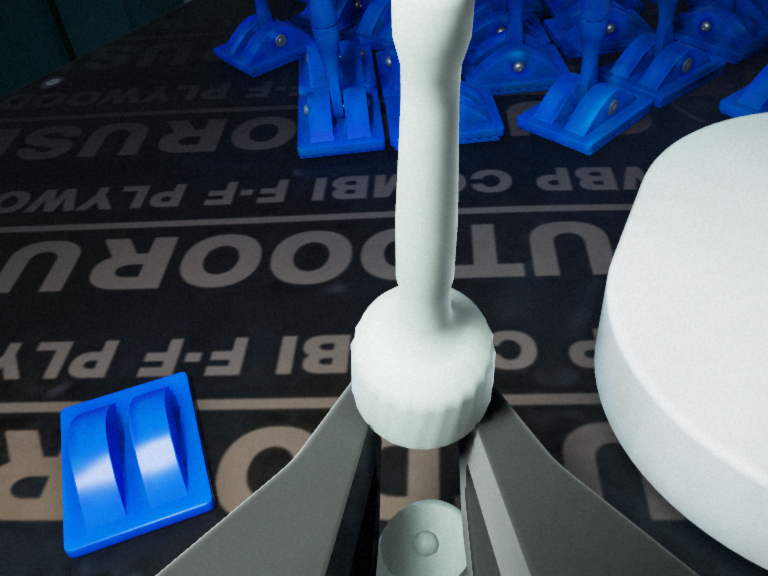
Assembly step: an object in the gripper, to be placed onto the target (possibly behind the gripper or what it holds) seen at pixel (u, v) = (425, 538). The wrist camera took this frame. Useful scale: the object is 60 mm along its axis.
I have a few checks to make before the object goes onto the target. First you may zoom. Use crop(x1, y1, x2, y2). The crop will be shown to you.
crop(210, 116, 670, 576)
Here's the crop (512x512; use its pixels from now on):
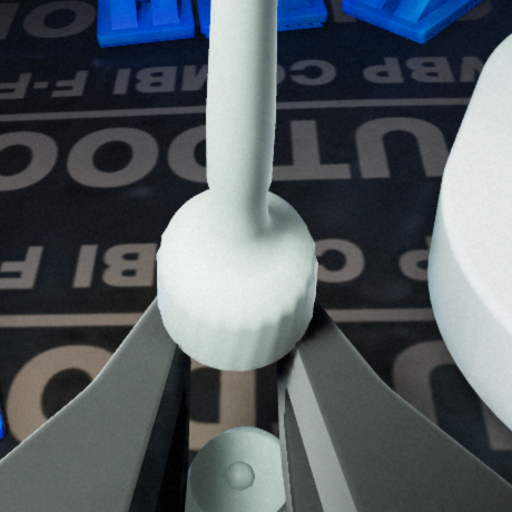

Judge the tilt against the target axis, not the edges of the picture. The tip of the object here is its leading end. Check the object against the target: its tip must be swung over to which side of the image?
Right

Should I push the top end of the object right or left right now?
Left

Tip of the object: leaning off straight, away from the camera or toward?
Away

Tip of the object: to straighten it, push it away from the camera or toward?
Toward

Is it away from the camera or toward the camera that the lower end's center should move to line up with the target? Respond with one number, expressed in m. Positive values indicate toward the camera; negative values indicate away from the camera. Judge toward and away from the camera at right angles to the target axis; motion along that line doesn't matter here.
0.0074

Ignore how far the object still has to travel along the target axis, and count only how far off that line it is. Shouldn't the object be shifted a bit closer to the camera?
Yes

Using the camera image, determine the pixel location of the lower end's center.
[235, 297]

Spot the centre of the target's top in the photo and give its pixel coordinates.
[239, 470]

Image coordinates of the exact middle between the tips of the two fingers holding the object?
[233, 315]

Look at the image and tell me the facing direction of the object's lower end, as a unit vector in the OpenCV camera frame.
[0.03, 0.53, 0.85]

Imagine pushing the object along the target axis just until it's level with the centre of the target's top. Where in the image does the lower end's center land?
[243, 420]

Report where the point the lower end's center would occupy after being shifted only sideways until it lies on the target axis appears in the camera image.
[229, 349]

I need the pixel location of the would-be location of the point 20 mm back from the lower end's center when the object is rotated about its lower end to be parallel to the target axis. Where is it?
[226, 168]
